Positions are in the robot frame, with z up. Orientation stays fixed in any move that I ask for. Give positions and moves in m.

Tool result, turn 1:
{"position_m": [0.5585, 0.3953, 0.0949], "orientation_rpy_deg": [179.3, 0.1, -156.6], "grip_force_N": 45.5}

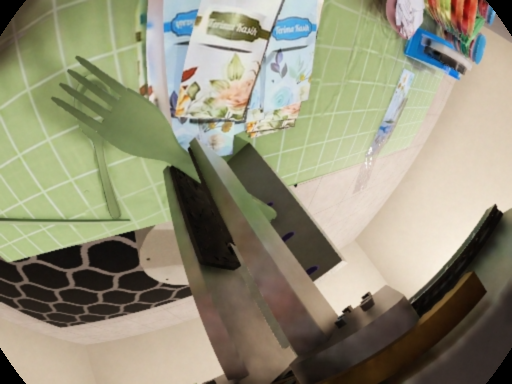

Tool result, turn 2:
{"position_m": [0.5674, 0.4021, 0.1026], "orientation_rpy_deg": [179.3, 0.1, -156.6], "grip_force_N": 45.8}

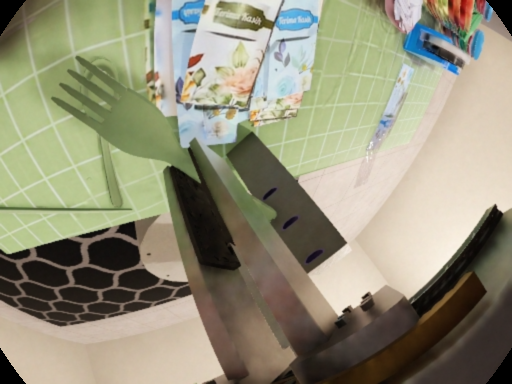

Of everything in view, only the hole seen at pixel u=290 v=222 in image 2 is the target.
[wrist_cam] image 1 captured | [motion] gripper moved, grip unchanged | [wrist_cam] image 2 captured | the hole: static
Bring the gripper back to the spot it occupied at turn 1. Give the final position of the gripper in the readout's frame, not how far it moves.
[0.5585, 0.3953, 0.0949]
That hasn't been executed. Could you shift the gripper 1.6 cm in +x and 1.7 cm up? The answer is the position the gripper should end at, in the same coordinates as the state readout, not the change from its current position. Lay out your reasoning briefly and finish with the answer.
Now at [0.5674, 0.4021, 0.1026]
Move by [0.0160, 0.0000, 0.0170]
x: 0.5674 + 0.0160 = 0.5834
y: 0.4021 + 0.0000 = 0.4021
z: 0.1026 + 0.0170 = 0.1196
So: [0.5834, 0.4021, 0.1196]
